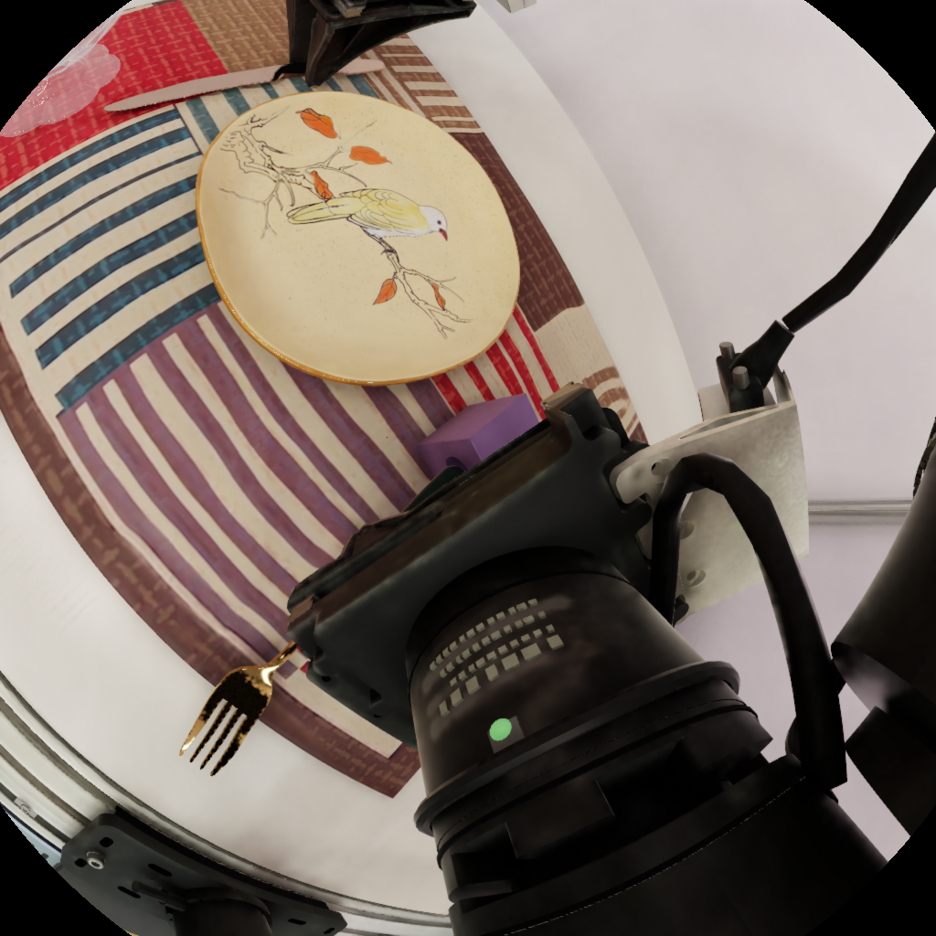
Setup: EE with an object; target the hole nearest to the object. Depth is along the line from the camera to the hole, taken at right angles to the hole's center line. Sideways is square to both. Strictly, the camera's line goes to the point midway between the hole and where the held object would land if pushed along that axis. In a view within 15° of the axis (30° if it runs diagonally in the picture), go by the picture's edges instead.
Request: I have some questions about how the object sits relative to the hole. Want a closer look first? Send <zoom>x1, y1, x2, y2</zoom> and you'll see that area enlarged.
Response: <zoom>430, 430, 530, 530</zoom>
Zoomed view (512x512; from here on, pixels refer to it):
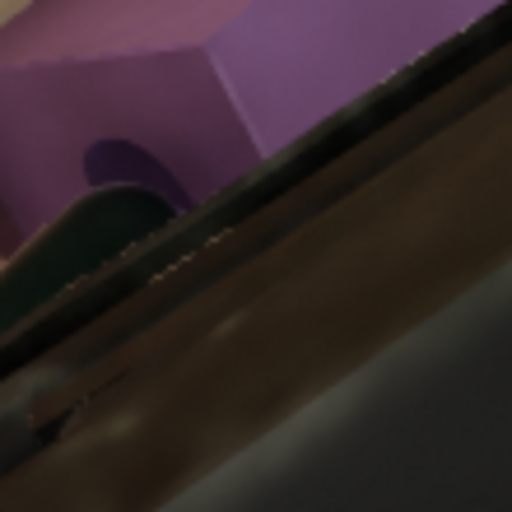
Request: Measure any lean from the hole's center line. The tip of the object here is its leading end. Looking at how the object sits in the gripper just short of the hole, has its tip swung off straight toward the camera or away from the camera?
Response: Its tip has swung 3° toward the camera.
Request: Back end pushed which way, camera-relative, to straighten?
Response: Toward the camera.
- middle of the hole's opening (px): (155, 223)
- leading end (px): (168, 209)
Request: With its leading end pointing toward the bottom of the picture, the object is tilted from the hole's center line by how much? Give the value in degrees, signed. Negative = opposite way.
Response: -5
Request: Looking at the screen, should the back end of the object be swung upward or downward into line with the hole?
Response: upward
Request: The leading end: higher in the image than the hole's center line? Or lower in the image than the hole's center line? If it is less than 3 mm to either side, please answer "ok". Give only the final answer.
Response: ok
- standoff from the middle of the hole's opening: 2 mm
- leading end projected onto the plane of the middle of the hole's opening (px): (179, 200)
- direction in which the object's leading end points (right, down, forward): [0.61, -0.64, 0.46]
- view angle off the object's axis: 63°
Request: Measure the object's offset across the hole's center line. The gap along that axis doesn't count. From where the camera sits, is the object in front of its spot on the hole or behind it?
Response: in front
